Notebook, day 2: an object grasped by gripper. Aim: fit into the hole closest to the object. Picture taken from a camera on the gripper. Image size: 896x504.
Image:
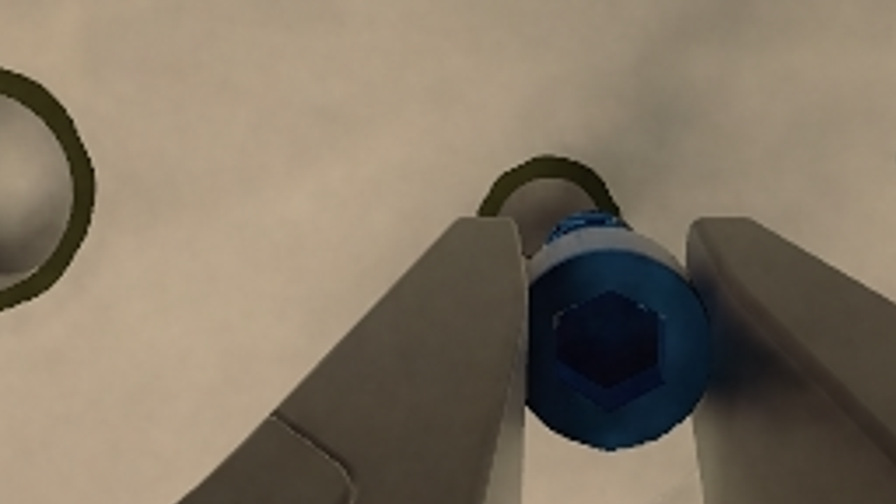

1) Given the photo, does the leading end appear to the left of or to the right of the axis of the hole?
Right
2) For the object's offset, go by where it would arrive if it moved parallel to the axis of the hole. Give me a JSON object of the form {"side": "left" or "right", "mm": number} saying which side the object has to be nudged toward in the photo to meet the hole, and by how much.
{"side": "left", "mm": 3}
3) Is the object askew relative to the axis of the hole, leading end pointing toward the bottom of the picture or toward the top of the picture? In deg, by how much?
Down, 1°
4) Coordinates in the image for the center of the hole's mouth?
[548, 230]
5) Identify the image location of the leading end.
[593, 261]
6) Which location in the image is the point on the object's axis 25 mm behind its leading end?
[608, 339]
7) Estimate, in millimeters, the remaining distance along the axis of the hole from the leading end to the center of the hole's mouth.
Can't tell exactly from nearly end-on: about 0 to 14 mm. A look from the side would help.
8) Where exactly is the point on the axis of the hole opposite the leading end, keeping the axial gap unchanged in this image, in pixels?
[549, 249]
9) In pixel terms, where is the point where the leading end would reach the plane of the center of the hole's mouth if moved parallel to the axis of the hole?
[589, 242]
